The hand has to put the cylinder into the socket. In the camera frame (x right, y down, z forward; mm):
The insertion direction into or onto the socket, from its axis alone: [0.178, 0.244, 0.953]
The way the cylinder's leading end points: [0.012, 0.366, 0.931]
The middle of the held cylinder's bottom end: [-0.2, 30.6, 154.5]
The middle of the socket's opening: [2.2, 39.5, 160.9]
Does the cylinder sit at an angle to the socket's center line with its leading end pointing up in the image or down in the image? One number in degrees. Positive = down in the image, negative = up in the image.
7

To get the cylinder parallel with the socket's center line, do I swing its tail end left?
Yes

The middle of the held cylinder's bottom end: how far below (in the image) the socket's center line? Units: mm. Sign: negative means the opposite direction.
-7.0

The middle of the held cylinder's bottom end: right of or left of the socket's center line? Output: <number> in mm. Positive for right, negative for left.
-0.8
